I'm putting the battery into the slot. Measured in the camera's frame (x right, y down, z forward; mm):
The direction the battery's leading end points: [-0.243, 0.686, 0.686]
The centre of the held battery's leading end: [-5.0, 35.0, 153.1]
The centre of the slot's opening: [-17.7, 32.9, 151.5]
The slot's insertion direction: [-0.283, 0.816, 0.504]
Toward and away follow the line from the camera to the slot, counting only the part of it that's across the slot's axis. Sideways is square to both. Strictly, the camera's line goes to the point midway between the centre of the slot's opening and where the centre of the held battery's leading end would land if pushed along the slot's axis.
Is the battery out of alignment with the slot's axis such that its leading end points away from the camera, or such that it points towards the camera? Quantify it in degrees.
Away, 13°
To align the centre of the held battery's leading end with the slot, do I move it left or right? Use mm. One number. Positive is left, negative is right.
+12.7
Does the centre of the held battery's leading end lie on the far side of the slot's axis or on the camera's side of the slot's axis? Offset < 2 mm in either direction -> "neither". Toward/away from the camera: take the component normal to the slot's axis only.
Far side
